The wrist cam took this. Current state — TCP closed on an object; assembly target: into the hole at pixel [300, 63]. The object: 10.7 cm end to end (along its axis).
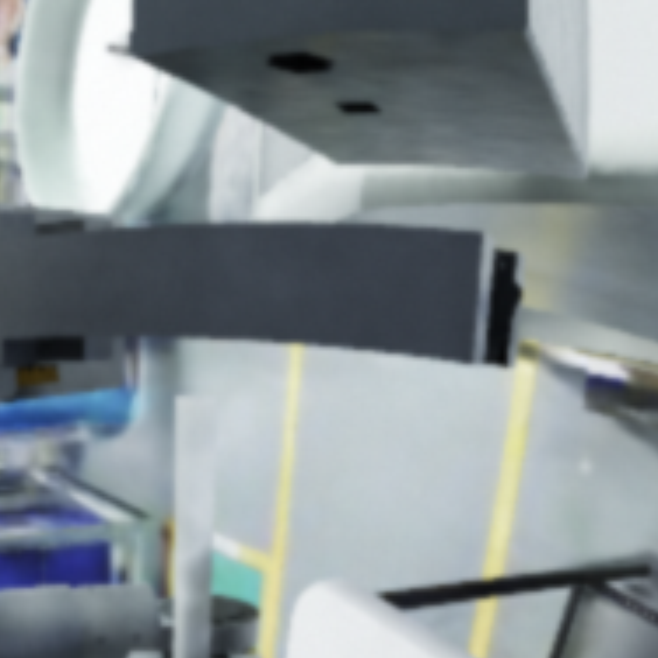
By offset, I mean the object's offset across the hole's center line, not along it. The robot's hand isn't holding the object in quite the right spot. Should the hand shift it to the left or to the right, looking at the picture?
It should shift it to the right.
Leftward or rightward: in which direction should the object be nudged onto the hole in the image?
Rightward
